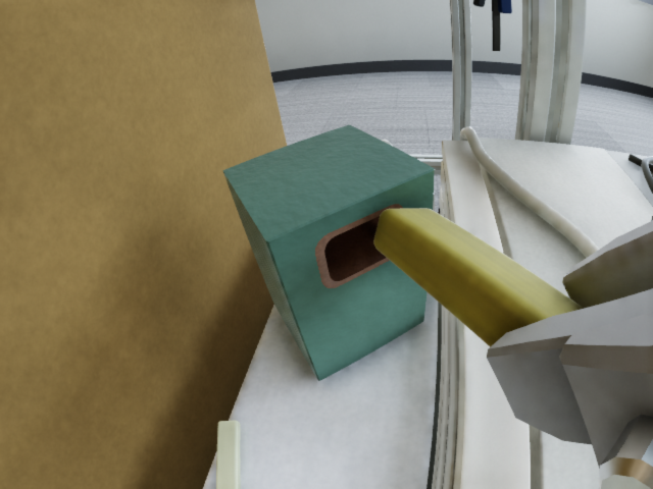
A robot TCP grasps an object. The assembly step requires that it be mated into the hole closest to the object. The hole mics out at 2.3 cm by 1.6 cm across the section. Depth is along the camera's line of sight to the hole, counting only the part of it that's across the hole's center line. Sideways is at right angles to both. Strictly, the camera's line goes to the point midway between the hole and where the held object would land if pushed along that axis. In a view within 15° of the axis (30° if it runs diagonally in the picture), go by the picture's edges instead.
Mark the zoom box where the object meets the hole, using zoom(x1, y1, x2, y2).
zoom(200, 20, 550, 370)
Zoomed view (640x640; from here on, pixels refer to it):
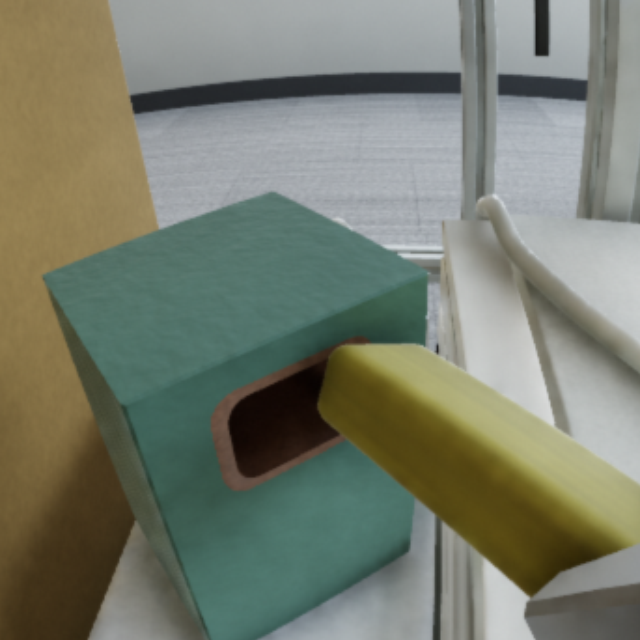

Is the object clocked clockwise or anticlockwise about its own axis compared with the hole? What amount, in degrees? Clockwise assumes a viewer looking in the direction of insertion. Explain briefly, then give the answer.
Across its leading end, its midline runs from [356, 408] to [374, 340]
Matched to the hole, that would run from [367, 404] to [362, 343]
So it's rolled about 23° clockwise
=> clockwise, 23°

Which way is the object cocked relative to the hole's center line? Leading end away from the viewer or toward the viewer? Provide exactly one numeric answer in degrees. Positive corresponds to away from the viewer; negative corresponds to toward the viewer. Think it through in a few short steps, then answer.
If it were straight, the object would be seen about 51° from end-on
It's seen about 47° from end-on
Its back end leans 51 - 47 = 4° toward the viewer, so its leading end points away from the viewer
=> 4

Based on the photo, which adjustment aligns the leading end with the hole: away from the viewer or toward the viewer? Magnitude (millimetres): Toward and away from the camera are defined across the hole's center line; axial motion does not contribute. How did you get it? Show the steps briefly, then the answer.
Leading end at [365, 375], hole at [300, 415]
Gap along the axis ≈ 2.0 mm
Pushed straight in, it lands at [357, 368]
Its miss has a component of 12.3 px away from the viewer
Scale that way ≈ 4.33 px/mm
Offset = 12.3 / 4.33 = 2.8 mm
=> toward, 2.8 mm

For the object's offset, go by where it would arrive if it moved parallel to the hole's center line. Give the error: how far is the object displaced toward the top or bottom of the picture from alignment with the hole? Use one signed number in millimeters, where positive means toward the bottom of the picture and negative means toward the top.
-11.0 mm

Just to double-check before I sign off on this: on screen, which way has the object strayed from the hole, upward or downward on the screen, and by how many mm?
Upward, 11.0 mm

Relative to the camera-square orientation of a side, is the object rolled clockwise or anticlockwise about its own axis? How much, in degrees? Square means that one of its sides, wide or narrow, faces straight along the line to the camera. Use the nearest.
anticlockwise, 27°
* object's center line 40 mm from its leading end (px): [576, 528]
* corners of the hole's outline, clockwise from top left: [223, 406], [360, 343], [362, 423], [240, 485]
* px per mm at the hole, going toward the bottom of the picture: 6.7
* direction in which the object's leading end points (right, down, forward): [-0.45, -0.46, 0.77]
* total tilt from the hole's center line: 5°
